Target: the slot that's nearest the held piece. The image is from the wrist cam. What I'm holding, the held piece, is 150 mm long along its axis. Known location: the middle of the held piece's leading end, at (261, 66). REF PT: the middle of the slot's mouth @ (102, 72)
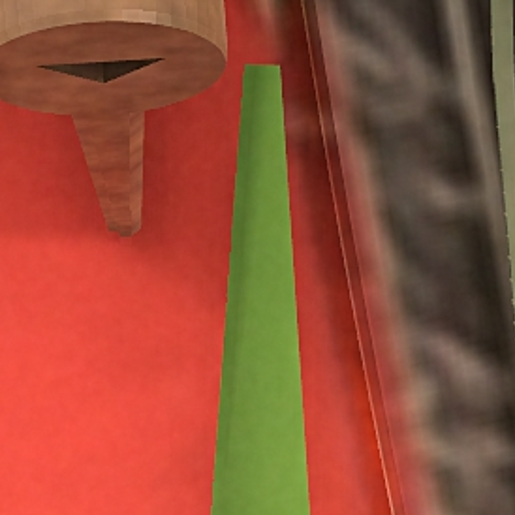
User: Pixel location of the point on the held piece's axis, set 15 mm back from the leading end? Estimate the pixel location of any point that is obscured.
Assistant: (262, 323)
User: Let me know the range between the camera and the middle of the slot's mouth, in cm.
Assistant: 8.4 cm
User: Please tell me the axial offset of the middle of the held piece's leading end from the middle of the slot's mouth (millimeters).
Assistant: 1.0 mm
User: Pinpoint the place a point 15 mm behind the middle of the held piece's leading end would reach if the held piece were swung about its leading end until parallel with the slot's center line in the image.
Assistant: (280, 322)
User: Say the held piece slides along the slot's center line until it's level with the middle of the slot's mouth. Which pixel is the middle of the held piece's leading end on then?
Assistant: (260, 49)
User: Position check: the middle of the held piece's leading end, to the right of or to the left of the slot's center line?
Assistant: Right
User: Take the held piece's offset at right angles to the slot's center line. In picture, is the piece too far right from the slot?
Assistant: Yes
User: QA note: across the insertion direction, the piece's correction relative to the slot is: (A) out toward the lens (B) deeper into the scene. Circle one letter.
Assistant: B
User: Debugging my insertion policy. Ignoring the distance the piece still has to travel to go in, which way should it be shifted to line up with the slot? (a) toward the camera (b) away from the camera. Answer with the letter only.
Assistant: b
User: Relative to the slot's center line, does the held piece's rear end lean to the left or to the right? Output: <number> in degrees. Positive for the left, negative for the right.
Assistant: 4
